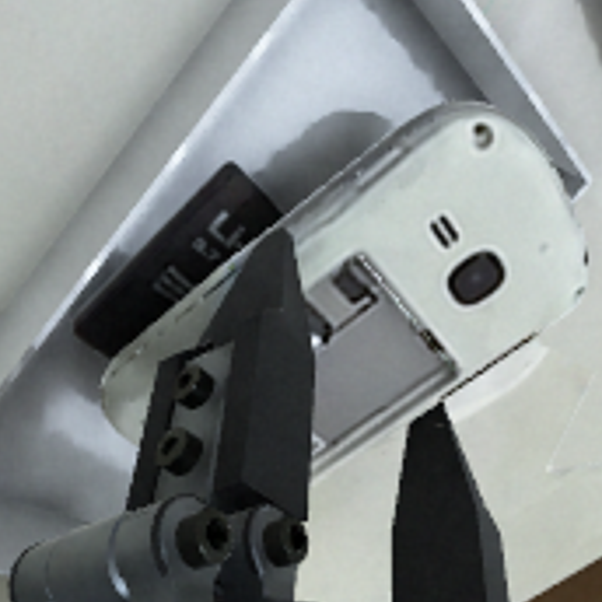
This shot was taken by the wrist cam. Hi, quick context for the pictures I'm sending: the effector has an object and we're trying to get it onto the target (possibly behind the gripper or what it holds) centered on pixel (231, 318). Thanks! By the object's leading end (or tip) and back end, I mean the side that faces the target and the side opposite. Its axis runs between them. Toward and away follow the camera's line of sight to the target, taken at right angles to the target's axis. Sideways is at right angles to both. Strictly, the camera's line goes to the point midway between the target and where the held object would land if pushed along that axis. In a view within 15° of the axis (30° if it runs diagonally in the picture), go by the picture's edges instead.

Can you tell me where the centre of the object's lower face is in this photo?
(342, 314)

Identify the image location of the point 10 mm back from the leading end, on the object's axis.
(354, 340)

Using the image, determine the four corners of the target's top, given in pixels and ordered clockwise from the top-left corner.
(67, 336), (242, 166), (369, 303), (222, 436)

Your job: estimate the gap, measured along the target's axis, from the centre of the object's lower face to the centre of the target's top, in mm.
18.1

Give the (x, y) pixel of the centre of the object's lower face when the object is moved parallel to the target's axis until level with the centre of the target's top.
(312, 277)

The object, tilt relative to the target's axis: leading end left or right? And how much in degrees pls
7.9° right

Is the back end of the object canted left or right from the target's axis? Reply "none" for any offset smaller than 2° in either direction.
Left

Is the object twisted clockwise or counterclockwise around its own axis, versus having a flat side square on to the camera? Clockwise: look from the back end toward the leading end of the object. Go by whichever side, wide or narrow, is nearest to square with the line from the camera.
Counterclockwise

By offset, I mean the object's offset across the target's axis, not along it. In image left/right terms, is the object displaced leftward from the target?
No

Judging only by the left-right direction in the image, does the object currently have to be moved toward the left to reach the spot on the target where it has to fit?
Yes
